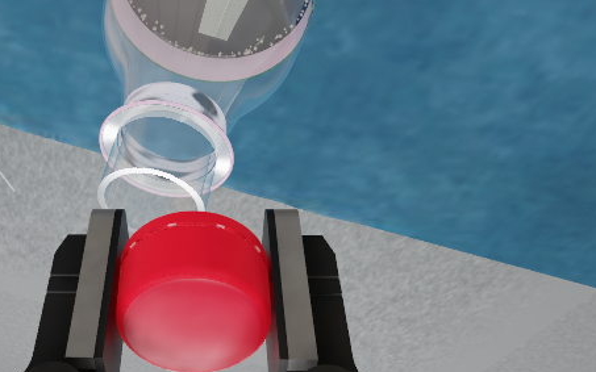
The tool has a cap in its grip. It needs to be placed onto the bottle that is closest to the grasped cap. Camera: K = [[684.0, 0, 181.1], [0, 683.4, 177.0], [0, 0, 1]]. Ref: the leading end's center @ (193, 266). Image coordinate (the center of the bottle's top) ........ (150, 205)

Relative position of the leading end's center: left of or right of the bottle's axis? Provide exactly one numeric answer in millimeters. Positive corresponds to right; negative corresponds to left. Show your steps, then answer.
Leading end at (193, 266), bottle at (150, 205)
Gap along the axis ≈ 14.4 mm
Pushed straight on, it lands at (205, 213)
Its miss has a component of 55.0 px right
Scale that way ≈ 4.45 px/mm
Offset = 55.0 / 4.45 = 12.4 mm
So: 12.4
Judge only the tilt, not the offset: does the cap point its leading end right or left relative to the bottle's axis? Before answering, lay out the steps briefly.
Leading end at (193, 266)
10 mm back along its center line: (193, 301)
If it were straight, that would be at (185, 307)
The difference has a component of 6.5 px right
At about 5.02 px/mm, that's 6.5 / 5.02 = 1.3 mm
Its rear end leans asin(1.3 / 10) = 7° that way, so its leading end points left
So: Left
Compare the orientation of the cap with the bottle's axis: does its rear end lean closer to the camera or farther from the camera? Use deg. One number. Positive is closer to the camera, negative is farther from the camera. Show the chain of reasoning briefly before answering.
Leading end at (193, 266)
10 mm back along its center line: (193, 301)
If it were straight, that would be at (185, 307)
The difference has a component of 6.0 px closer to the camera
At about 2.57 px/mm, that's 6.0 / 2.57 = 2.3 mm
Its rear end leans asin(2.3 / 10) = 13° that way, so its leading end points farther from the camera
So: 13
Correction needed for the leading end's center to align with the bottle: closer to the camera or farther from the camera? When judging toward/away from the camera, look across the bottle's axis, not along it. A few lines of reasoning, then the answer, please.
Leading end at (193, 266), bottle at (150, 205)
Gap along the axis ≈ 14.4 mm
Pushed straight on, it lands at (205, 213)
Its miss has a component of 5.3 px closer to the camera
Scale that way ≈ 2.72 px/mm
Offset = 5.3 / 2.72 = 1.9 mm
So: Farther
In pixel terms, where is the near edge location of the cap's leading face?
(207, 211)
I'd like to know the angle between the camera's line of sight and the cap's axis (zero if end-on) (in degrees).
44°
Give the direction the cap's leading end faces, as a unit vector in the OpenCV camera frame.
[0.02, -0.60, 0.80]
